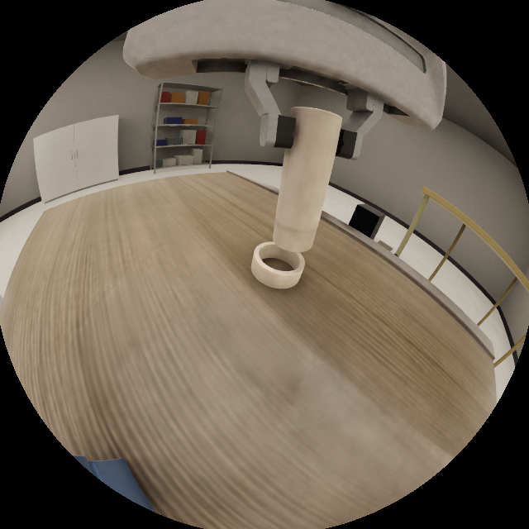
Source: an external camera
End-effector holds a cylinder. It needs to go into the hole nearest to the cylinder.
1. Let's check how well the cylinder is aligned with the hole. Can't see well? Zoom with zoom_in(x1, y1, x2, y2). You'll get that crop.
zoom_in(180, 40, 440, 300)
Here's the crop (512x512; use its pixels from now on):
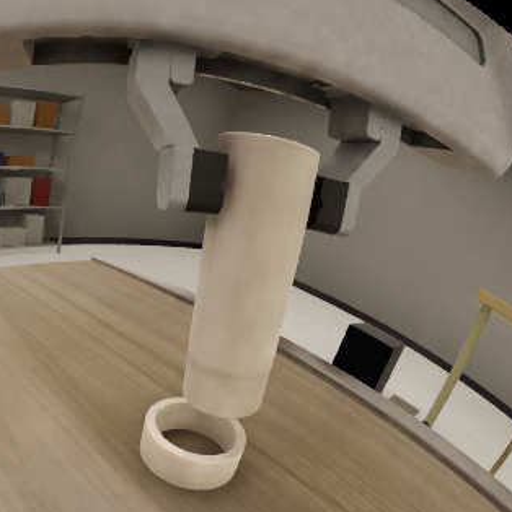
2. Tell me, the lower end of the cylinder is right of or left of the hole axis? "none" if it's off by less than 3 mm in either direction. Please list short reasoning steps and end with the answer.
Bottom at (221, 395), hole at (196, 426)
Gap along the axis ≈ 15.1 mm
Pushed straight in, it lands at (210, 427)
Its miss has a component of 13.8 px right
Scale that way ≈ 2.58 px/mm
Offset = 13.8 / 2.58 = 5.3 mm
Answer: Right
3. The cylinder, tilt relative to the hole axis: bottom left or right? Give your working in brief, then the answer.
Bottom at (221, 395)
50 mm back along its center line: (248, 262)
If it were straight, that would be at (262, 264)
The difference has a component of 14.3 px left
At about 3.24 px/mm, that's 14.3 / 3.24 = 4.4 mm
Its back end leans asin(4.4 / 50) = 5° that way, so its bottom points right
Answer: Right
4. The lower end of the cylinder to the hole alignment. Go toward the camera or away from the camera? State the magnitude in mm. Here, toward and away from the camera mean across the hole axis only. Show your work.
Bottom at (221, 395), hole at (196, 426)
Gap along the axis ≈ 15.1 mm
Pushed straight in, it lands at (210, 427)
Its miss has a component of 3.0 px away from the camera
Scale that way ≈ 1.44 px/mm
Offset = 3.0 / 1.44 = 2.1 mm
Answer: 2.1 mm toward
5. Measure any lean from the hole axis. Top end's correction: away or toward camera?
away
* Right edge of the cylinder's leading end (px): (260, 405)
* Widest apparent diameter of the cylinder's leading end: 79 px
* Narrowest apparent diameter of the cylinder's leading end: 42 px
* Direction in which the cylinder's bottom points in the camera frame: [-0.10, 0.76, 0.64]
